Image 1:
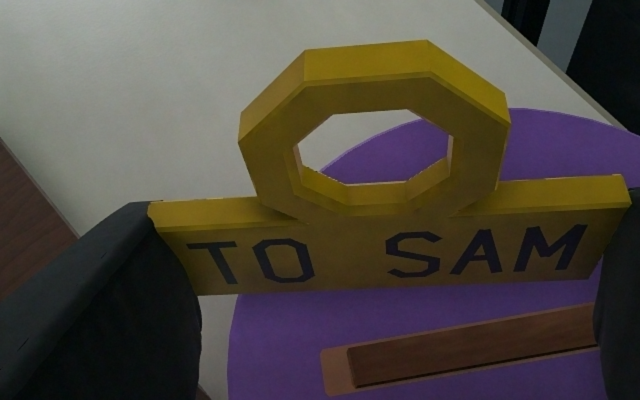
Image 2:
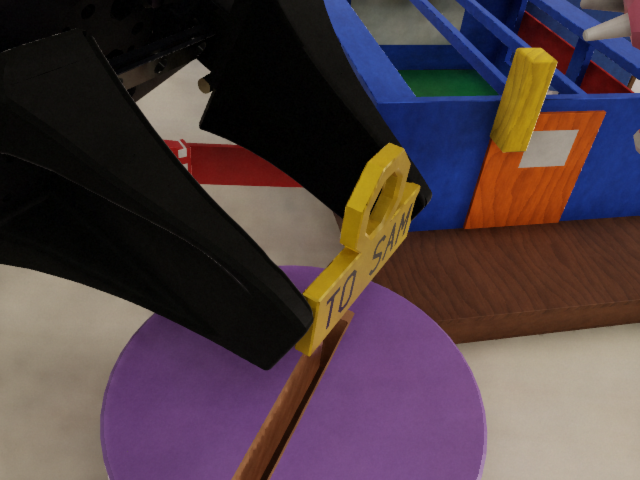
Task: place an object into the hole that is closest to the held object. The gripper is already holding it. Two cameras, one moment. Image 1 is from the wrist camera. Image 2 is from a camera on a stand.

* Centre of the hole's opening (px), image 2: [298, 390]
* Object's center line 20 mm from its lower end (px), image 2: [371, 221]
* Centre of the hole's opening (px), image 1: [521, 338]
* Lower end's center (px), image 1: [382, 275]
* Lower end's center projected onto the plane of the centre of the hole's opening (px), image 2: [347, 341]
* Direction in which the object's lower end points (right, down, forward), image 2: [-0.12, 0.76, 0.64]
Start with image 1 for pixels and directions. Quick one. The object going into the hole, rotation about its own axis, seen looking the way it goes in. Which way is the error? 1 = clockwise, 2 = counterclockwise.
1
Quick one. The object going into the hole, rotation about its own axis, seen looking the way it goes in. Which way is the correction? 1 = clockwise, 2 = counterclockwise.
2
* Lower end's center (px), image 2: [356, 286]
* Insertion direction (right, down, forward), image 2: [-0.09, 0.77, 0.64]
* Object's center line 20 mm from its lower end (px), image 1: [375, 185]
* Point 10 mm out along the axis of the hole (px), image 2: [301, 363]
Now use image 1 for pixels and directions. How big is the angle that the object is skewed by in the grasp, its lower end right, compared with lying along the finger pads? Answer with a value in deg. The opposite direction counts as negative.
0
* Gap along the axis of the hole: 20 mm
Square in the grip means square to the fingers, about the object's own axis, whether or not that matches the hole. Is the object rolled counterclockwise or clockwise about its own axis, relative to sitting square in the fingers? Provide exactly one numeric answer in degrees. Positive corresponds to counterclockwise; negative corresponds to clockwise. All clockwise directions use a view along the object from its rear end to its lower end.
0
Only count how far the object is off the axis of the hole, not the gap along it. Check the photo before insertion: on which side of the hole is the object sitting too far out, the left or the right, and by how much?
The left, 20 mm
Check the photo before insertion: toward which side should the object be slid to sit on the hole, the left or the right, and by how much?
The right, 20 mm
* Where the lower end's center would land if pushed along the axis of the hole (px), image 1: [385, 328]
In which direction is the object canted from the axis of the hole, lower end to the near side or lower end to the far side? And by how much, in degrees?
2 deg to the near side
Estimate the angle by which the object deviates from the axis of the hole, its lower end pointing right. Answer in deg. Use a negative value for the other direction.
1
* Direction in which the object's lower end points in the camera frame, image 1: [0.12, 0.55, 0.83]
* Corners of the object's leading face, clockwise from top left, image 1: [193, 269], [583, 251], [590, 280], [189, 297]
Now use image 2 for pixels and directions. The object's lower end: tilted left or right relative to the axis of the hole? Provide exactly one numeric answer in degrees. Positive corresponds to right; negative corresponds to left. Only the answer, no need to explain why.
-2
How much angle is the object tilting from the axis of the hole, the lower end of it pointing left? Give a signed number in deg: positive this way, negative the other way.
2
